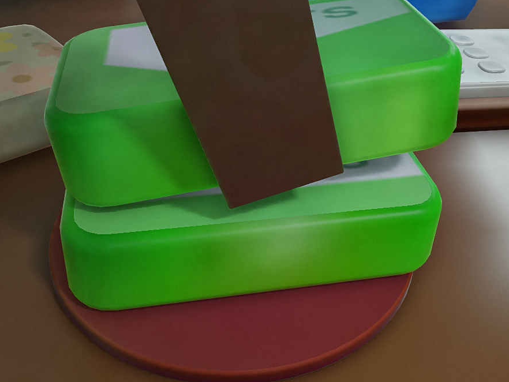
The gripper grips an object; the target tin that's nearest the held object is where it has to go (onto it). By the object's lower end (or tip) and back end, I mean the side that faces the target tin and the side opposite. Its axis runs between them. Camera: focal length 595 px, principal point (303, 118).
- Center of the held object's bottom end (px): (260, 123)
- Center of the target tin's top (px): (252, 156)
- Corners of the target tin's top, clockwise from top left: (77, 112), (378, 98), (456, 208), (55, 247)
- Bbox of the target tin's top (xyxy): [55, 98, 456, 247]
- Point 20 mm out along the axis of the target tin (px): (255, 83)
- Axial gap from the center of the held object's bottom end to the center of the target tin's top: 7 mm
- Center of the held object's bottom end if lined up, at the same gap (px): (253, 134)
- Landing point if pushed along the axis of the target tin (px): (258, 145)

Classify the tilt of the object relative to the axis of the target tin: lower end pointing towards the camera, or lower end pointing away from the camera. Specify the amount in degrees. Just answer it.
1° away

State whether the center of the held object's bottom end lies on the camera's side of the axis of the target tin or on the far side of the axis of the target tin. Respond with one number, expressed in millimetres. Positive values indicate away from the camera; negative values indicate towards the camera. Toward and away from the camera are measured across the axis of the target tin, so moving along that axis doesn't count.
5

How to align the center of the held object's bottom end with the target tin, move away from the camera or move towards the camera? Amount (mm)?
5 mm towards

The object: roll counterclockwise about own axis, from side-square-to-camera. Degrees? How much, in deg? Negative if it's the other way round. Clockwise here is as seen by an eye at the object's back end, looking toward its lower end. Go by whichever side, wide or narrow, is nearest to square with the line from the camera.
6

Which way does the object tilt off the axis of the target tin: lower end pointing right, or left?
Right

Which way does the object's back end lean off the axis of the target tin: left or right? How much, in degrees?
8° left

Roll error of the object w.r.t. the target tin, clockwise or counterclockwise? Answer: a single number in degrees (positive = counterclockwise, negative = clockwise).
-1
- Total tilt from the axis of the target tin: 8°
